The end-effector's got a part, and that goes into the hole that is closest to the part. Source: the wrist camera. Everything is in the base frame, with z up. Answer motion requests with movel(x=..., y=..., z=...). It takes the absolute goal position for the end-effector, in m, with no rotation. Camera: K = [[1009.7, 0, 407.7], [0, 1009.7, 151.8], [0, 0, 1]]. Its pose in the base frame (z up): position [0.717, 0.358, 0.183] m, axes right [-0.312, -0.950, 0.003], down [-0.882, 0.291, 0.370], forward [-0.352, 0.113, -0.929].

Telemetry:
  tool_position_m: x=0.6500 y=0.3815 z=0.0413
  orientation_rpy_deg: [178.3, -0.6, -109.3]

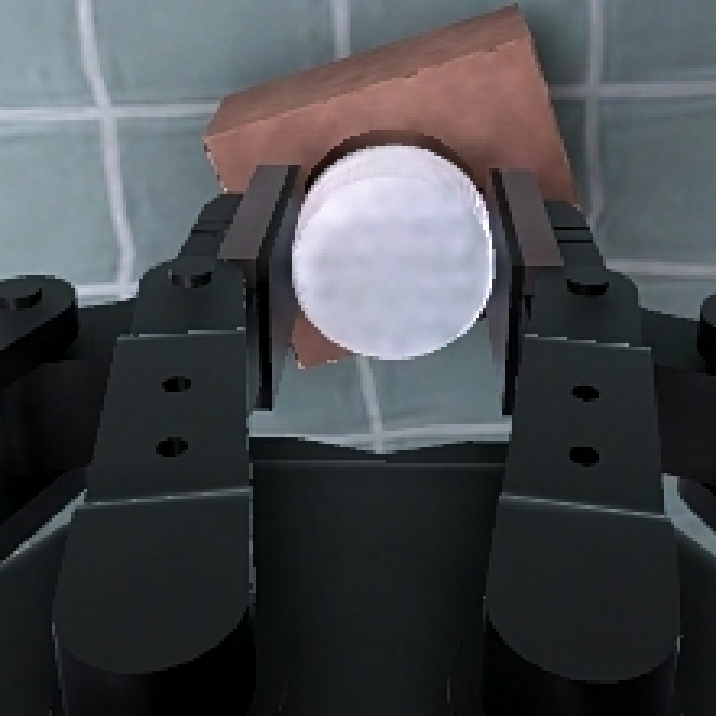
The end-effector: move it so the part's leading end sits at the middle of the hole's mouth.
movel(x=0.6458, y=0.3833, z=0.0249)
